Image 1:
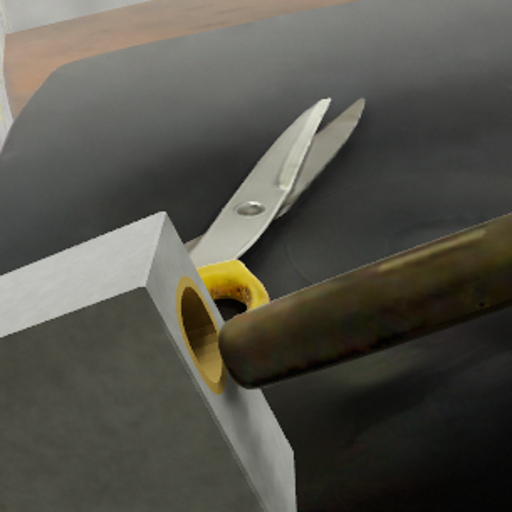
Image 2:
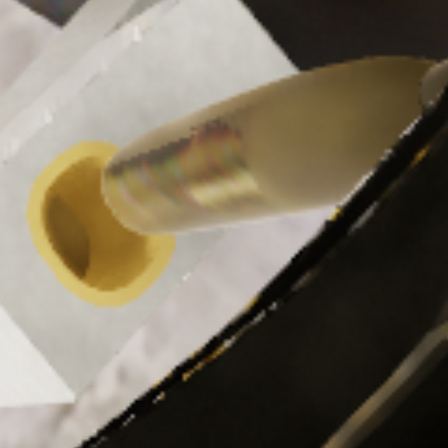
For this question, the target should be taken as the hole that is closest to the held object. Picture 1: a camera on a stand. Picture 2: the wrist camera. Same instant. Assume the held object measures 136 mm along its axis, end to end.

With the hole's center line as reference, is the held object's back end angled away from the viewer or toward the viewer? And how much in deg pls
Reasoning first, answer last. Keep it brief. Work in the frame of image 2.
If it were straight, the held object would be seen about 25° from end-on
It's seen about 22° from end-on
Its back end leans 25 - 22 = 3° toward the viewer, so its leading end points away from the viewer
Answer: toward, 3°
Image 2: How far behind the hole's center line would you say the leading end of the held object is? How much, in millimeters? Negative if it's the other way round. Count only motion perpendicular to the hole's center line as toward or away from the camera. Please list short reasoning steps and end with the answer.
Image 2: leading end at [138, 188], hole at [102, 222]
Image 1: leading end at [228, 358], hole at [202, 332]
Let g be the gap along the axis, d the offset away from image 2's camera, and s the offset downward in image 2
s ≈ -2.5 mm
In image 2 it looks 5.6 mm out along the axis: 0.39 g + 0.92 d + 0.02 s = 5.6
In image 1 it looks 2.6 mm out along the axis: 0.96 g + 0.02 d - 0.28 s = 2.6
Solving: g = 1.9 mm, d = 5.3 mm
Answer: 5.3
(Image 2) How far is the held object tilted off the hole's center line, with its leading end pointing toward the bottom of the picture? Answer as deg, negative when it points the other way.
-2
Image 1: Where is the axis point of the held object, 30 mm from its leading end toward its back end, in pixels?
[414, 293]
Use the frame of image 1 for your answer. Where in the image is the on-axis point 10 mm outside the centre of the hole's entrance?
[260, 313]
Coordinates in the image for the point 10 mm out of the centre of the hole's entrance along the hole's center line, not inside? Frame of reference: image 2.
[133, 211]
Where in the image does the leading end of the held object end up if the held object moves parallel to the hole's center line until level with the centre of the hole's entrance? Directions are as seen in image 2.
[132, 190]
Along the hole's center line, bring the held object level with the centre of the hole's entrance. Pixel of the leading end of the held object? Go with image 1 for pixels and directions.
[217, 361]
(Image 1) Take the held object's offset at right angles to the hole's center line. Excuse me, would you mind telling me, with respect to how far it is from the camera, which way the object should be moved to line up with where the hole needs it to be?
Nearer the camera
